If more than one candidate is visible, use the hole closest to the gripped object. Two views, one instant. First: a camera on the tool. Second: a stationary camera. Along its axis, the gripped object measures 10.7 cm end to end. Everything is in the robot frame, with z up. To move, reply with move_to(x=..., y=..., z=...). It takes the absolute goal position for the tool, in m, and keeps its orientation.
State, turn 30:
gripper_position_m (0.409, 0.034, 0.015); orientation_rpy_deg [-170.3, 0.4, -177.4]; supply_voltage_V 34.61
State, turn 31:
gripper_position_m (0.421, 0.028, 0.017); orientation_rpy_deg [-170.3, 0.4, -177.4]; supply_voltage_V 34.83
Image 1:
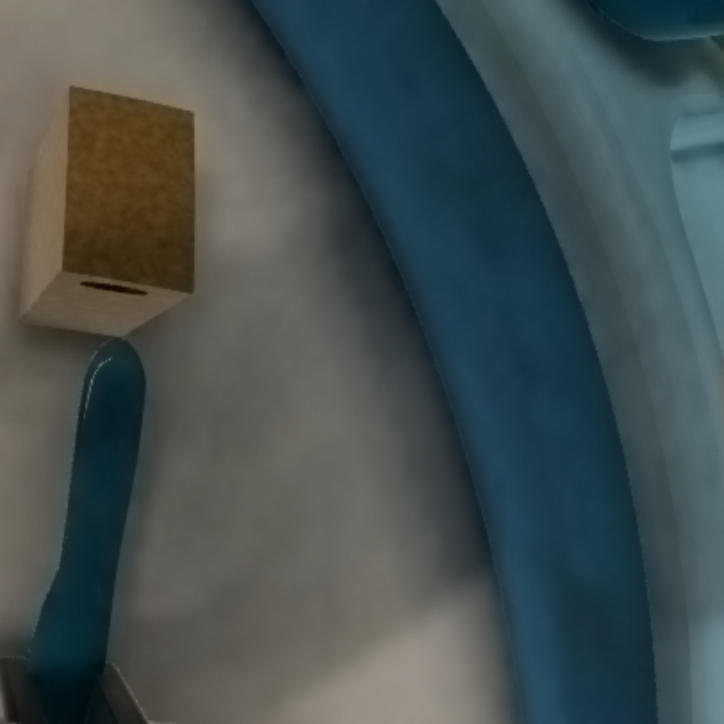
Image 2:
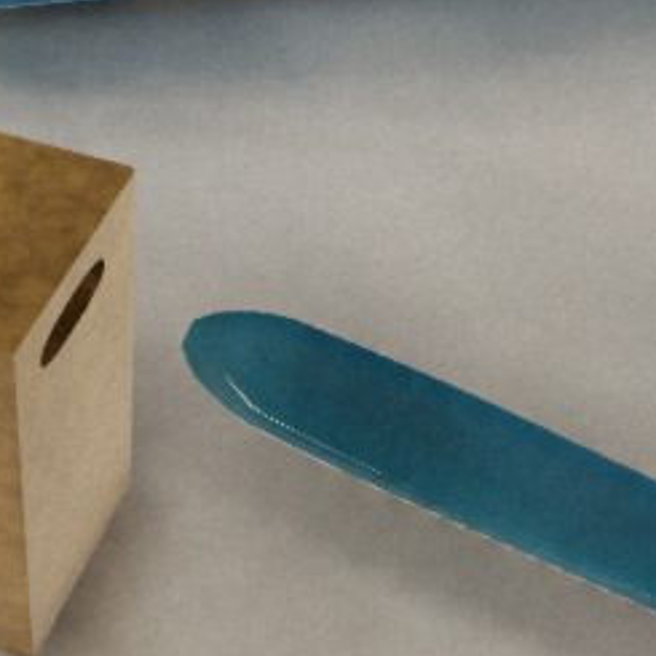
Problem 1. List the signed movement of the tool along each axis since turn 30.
(0.012, -0.006, 0.002)
